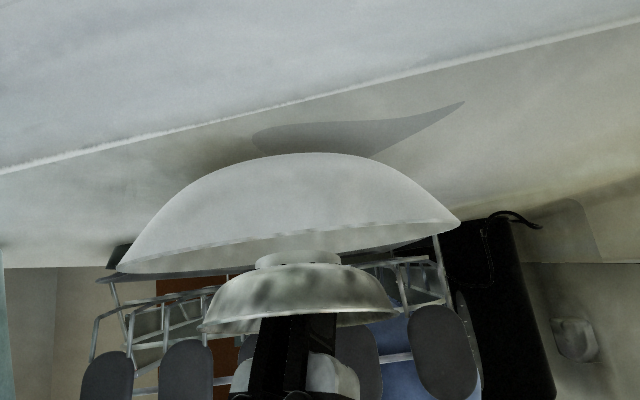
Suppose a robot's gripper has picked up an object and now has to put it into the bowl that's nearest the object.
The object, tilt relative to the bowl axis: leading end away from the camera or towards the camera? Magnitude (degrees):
14° away
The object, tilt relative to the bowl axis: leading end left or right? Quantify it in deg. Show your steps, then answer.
Leading end at (298, 262)
20 mm back along its center line: (300, 309)
If it were straight, that would be at (304, 309)
The difference has a component of 4.0 px left
At about 2.36 px/mm, that's 4.0 / 2.36 = 1.7 mm
Its rear end leans asin(1.7 / 20) = 5° that way, so its leading end points right
Answer: 5° right
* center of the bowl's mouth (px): (297, 251)
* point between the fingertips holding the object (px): (302, 294)
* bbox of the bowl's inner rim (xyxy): [125, 220, 449, 272]
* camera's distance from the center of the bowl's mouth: 13.6 cm
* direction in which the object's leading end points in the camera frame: [-0.07, -0.89, 0.45]
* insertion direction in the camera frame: [-0.15, -0.96, 0.23]
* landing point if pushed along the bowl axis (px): (297, 251)
